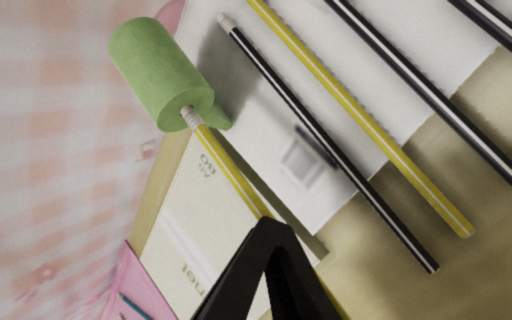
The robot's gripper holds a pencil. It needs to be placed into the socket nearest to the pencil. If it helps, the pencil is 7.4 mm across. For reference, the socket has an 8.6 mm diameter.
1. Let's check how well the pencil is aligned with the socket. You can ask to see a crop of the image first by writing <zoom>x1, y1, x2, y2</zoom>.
<zoom>160, 60, 260, 160</zoom>
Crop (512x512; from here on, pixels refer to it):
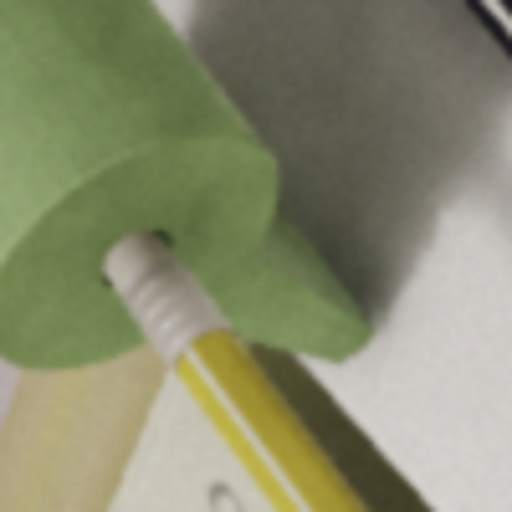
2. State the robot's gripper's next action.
Tilt the pencil's rear end 6° away from the camera, pivoting on its leading end. Shift the pencil 2.6 mm away from the camera. Then slide it straight in.
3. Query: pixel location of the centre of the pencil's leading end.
(130, 252)
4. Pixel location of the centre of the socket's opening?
(137, 259)
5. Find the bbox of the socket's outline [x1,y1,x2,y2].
[101, 230, 173, 288]
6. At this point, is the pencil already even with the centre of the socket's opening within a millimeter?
Yes
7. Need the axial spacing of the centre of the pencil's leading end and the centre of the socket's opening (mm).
0.3 mm
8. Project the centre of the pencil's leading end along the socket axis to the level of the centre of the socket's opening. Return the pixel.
(128, 250)
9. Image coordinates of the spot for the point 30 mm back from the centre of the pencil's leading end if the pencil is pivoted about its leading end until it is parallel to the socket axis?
(291, 475)
